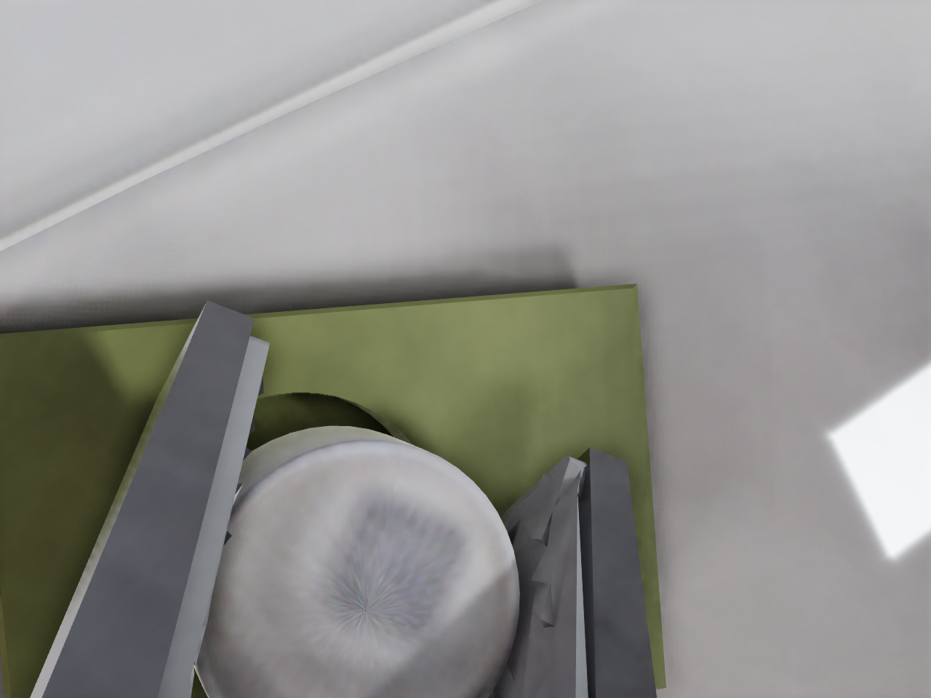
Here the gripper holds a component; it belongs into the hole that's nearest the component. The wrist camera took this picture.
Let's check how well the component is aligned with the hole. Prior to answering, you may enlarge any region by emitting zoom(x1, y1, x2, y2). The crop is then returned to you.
zoom(90, 178, 610, 698)
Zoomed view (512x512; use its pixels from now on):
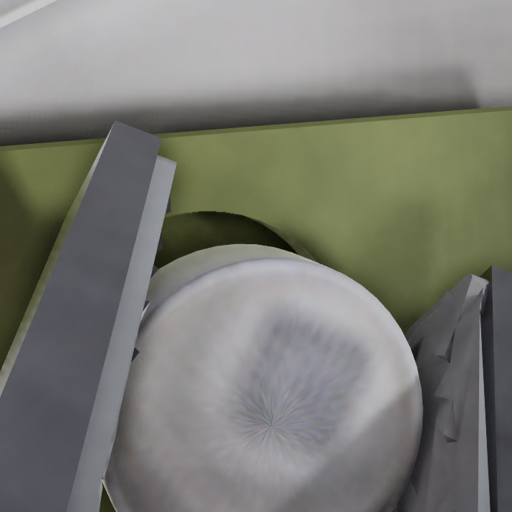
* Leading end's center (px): [237, 393]
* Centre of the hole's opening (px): [205, 361]
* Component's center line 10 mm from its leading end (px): [260, 415]
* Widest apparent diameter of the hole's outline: 309 px
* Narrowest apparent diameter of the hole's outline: 290 px
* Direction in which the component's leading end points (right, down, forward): [-0.33, -0.01, 0.94]
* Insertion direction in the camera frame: [-0.31, -0.02, 0.95]
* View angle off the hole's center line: 15°
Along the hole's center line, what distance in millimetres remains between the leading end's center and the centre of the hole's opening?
Hard to tell from nearly end-on: about 2 to 16 mm. A look from the side would help.
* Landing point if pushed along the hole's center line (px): [219, 374]
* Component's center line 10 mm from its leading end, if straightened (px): [258, 416]
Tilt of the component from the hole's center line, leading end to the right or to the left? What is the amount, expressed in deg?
1° left
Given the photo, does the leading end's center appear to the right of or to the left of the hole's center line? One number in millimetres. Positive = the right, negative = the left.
1.5
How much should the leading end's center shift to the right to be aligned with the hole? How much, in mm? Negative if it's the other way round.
-1.5
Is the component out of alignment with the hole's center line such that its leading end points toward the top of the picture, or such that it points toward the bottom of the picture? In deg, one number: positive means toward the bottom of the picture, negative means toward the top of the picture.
0
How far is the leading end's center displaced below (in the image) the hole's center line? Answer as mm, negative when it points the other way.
1.5
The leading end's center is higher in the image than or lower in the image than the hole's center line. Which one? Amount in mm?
1.5 mm lower
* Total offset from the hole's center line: 2.1 mm
